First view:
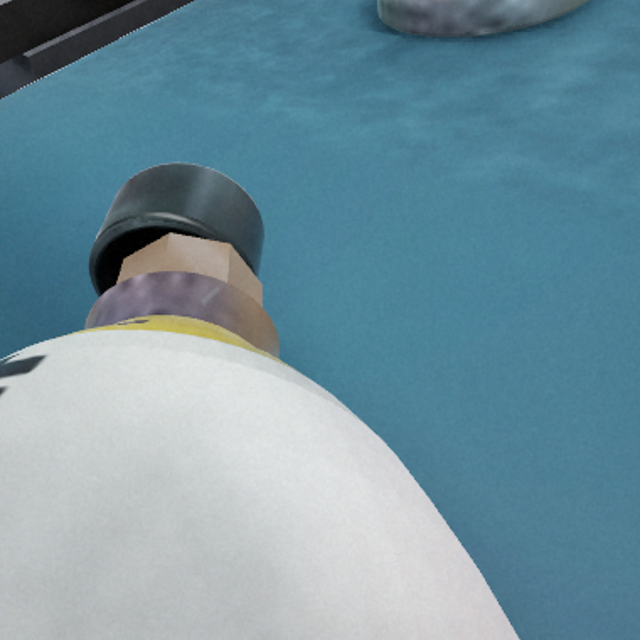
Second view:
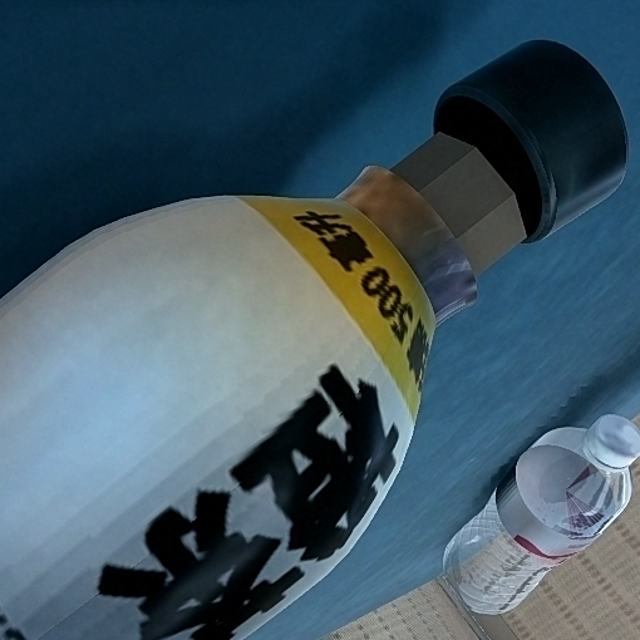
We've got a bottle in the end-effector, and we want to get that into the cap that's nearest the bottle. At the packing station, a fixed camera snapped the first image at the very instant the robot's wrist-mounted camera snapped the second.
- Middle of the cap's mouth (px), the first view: [168, 287]
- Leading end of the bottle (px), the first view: [188, 293]
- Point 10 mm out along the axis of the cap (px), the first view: [156, 330]
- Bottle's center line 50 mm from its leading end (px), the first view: [142, 605]
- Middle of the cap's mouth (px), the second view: [485, 170]
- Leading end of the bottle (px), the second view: [474, 192]
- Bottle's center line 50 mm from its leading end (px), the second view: [245, 373]
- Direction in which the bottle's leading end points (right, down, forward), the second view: [0.78, -0.62, 0.08]
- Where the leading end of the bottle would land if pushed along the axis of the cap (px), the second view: [484, 186]
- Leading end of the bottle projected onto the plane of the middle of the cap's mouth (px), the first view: [190, 285]

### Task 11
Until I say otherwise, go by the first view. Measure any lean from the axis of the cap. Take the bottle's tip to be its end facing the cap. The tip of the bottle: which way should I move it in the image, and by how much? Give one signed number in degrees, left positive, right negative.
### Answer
-4°

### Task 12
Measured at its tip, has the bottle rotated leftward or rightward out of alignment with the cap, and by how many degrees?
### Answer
Leftward, 4°

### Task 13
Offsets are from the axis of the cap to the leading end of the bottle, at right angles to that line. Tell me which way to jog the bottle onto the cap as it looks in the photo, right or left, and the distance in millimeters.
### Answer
Left, 3.4 millimeters

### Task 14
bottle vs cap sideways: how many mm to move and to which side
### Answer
3.4 mm, left

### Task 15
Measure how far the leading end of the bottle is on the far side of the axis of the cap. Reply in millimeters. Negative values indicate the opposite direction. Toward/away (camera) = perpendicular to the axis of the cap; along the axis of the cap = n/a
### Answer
-2.0

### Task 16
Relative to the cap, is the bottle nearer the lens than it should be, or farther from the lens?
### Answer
Nearer
